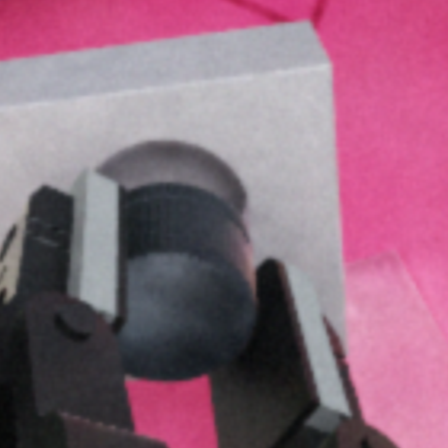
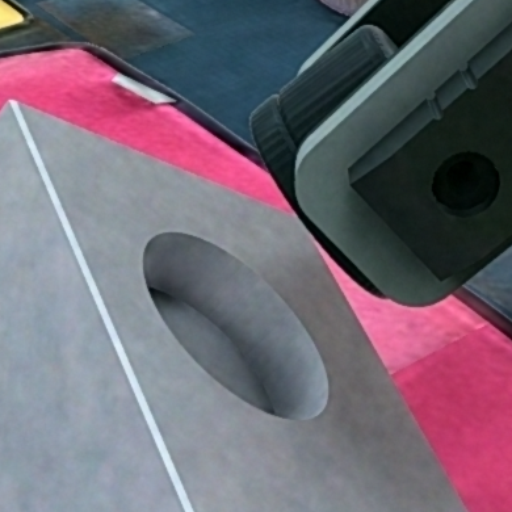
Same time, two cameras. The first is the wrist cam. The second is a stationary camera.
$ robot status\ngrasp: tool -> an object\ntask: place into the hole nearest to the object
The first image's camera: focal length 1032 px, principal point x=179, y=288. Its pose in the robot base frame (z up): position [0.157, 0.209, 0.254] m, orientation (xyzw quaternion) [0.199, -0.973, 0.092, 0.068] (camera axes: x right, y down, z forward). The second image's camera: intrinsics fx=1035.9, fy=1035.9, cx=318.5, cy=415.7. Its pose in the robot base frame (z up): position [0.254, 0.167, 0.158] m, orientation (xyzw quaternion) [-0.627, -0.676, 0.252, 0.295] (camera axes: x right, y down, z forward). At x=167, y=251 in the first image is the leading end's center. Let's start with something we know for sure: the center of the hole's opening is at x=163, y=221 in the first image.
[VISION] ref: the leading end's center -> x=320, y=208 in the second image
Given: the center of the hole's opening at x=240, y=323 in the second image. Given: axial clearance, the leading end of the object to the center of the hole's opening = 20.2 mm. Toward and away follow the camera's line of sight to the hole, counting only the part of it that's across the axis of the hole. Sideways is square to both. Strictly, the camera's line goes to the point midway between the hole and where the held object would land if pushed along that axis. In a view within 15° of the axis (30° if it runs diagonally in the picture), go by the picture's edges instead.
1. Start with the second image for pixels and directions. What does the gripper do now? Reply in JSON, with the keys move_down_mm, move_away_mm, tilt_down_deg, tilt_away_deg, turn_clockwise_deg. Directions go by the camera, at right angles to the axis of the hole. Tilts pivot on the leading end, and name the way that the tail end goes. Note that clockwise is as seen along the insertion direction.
{"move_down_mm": 3.2, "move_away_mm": 2.4, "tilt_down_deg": -7, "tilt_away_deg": -7, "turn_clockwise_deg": 0}

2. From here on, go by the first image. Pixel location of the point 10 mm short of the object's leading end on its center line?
x=168, y=289

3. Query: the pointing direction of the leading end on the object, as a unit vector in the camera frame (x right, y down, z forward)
[-0.01, -0.63, 0.78]

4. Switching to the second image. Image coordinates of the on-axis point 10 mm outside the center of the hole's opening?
x=289, y=275

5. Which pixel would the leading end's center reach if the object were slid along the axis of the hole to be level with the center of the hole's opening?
x=218, y=312

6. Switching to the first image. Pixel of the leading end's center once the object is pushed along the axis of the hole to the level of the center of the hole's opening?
x=166, y=202
